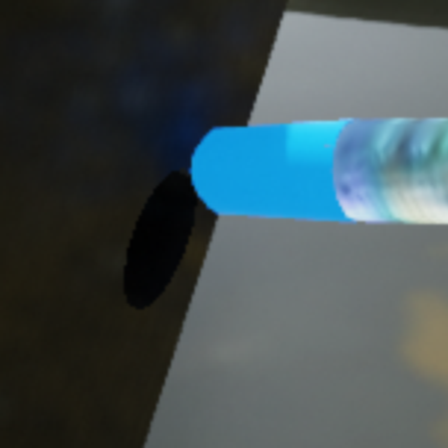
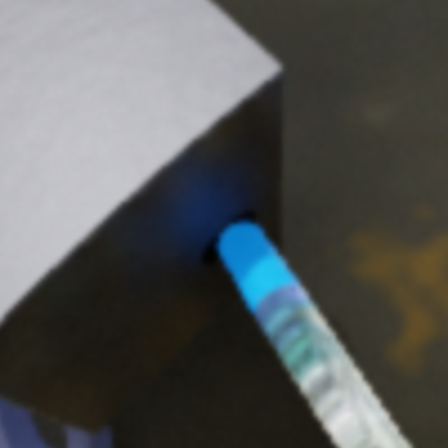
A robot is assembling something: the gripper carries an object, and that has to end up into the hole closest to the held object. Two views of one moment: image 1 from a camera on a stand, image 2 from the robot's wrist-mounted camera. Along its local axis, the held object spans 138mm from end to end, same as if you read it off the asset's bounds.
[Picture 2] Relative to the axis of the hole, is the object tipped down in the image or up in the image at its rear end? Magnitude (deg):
Down, 10°
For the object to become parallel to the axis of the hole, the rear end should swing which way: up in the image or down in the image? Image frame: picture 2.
Up
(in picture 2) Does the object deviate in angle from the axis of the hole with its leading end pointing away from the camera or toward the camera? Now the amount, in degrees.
Away, 19°
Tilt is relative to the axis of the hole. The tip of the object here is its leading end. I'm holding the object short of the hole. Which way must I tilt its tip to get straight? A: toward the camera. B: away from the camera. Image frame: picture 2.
A
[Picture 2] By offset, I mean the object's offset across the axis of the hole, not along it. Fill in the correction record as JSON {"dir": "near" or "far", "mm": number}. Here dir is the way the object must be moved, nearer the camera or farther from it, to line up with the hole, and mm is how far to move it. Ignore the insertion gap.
{"dir": "far", "mm": 7.0}
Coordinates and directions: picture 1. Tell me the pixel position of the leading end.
[206, 170]
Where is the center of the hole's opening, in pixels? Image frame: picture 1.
[161, 239]
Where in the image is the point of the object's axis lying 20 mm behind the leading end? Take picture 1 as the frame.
[411, 170]
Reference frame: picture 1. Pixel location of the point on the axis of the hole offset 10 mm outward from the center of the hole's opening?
[262, 277]
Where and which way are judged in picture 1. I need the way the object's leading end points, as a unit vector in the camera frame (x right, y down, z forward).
[-0.87, 0.06, 0.50]
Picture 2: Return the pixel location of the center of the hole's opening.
[229, 237]
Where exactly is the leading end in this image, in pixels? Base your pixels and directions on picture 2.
[234, 233]
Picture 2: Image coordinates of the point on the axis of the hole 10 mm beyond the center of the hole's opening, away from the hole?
[269, 278]
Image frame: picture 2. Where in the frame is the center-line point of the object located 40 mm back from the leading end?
[365, 434]
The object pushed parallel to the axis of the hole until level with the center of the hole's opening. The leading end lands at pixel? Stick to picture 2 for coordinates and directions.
[225, 224]
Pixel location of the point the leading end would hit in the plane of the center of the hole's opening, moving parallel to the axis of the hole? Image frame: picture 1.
[184, 162]
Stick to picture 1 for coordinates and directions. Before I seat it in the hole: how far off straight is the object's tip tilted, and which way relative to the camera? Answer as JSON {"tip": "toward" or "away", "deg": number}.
{"tip": "away", "deg": 16}
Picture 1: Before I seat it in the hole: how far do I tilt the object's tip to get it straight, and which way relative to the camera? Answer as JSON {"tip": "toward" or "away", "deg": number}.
{"tip": "toward", "deg": 16}
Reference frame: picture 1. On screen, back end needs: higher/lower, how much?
Lower, 15°
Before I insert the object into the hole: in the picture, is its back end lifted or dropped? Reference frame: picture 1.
Lifted
